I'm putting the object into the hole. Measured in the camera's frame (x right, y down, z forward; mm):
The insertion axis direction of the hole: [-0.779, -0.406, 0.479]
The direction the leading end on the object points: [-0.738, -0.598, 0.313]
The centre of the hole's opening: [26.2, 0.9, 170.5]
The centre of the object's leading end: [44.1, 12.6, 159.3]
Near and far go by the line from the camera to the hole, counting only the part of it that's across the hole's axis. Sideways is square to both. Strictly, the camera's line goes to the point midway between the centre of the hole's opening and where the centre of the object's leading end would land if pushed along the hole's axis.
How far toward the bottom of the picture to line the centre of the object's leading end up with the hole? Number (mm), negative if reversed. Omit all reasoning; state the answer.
-2.1
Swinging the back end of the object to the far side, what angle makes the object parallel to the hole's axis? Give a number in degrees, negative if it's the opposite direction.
-9
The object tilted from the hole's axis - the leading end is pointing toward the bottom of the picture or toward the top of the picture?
Up
